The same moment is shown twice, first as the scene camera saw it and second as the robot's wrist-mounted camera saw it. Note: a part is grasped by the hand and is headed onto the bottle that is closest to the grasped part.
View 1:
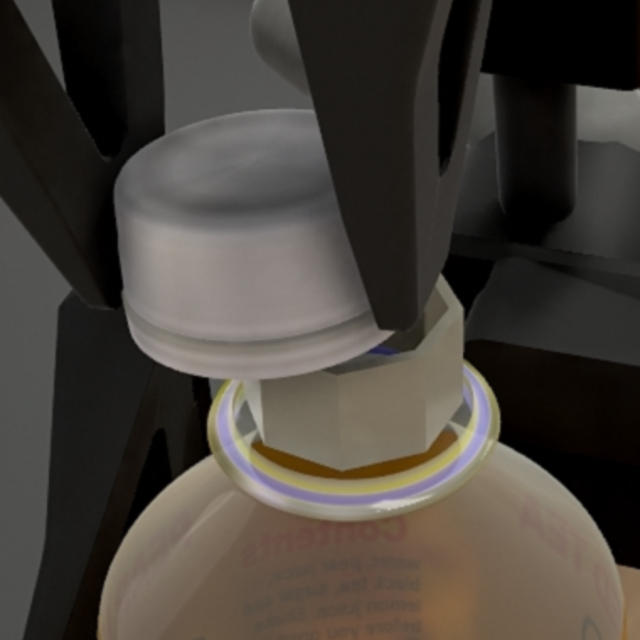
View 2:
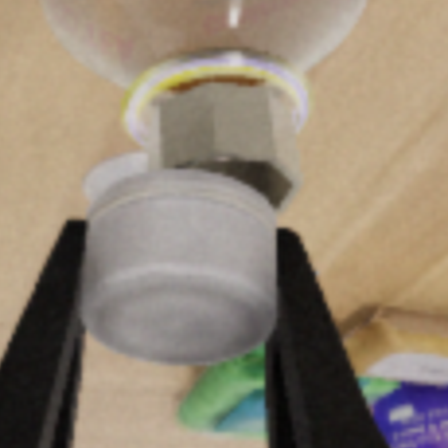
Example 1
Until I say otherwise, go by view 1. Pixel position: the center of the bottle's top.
(349, 305)
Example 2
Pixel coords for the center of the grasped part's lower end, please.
(272, 301)
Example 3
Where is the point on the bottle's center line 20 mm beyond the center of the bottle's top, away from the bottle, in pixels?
(343, 140)
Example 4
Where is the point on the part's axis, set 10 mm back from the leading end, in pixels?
(261, 215)
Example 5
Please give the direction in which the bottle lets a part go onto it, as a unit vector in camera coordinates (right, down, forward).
[0.03, 0.86, 0.50]
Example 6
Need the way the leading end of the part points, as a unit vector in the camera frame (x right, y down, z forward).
[0.09, 0.90, 0.42]
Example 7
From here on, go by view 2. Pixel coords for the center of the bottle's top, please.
(225, 193)
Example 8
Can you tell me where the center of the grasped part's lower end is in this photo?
(181, 226)
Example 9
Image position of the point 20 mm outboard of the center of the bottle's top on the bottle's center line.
(237, 322)
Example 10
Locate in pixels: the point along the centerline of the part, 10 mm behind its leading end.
(179, 286)
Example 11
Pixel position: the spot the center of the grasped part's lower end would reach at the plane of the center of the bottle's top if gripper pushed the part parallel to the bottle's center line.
(180, 210)
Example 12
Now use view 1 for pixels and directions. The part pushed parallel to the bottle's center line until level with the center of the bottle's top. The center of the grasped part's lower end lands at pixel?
(274, 322)
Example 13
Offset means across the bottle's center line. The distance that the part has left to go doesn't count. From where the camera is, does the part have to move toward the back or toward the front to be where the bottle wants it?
back
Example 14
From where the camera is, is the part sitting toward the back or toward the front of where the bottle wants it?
front
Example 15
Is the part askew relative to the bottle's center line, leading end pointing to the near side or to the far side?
near side
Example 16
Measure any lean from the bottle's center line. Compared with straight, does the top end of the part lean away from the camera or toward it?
away
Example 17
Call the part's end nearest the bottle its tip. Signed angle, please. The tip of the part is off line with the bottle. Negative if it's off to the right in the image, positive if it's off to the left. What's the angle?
-3°
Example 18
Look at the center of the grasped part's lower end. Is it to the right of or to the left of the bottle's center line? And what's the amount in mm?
8.0 mm left
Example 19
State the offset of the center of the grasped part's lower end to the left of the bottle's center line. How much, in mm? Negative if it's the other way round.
8.0
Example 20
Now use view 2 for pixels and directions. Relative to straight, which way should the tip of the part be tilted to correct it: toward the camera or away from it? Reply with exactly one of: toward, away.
toward
